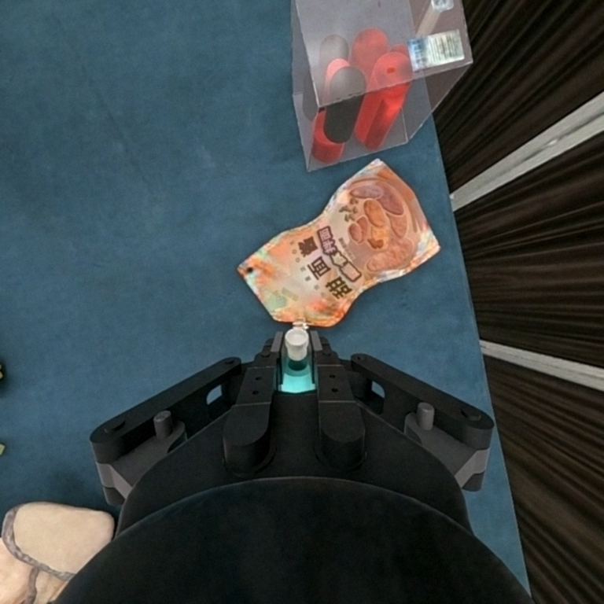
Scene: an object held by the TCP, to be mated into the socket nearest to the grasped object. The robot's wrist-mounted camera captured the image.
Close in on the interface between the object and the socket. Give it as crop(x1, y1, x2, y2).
crop(260, 300, 360, 400)
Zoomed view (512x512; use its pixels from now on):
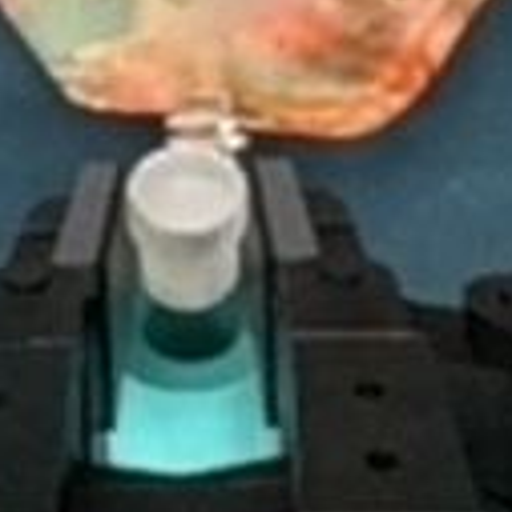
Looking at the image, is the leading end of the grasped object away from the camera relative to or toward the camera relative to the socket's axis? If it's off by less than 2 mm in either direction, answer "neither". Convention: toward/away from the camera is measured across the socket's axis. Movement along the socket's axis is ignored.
Away
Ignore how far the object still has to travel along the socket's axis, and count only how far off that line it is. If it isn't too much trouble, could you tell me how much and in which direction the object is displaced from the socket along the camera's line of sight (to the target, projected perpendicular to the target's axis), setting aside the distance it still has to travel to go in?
3.1 mm away from the camera
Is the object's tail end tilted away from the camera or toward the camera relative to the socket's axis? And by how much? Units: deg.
Toward, 13°
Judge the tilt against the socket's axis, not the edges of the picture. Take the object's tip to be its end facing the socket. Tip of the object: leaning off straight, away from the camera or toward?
Away
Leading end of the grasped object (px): [189, 271]
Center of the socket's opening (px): [191, 327]
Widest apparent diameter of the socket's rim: 100 px
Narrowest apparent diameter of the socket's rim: 69 px
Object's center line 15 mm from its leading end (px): [187, 206]
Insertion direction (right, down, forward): [0.01, 0.90, 0.43]
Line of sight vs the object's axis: 38°
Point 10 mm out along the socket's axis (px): [190, 276]
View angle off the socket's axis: 48°
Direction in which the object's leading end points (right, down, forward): [0.01, 0.78, 0.62]
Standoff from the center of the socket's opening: 8.3 mm
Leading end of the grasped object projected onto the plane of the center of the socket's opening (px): [190, 313]
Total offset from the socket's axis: 3.1 mm
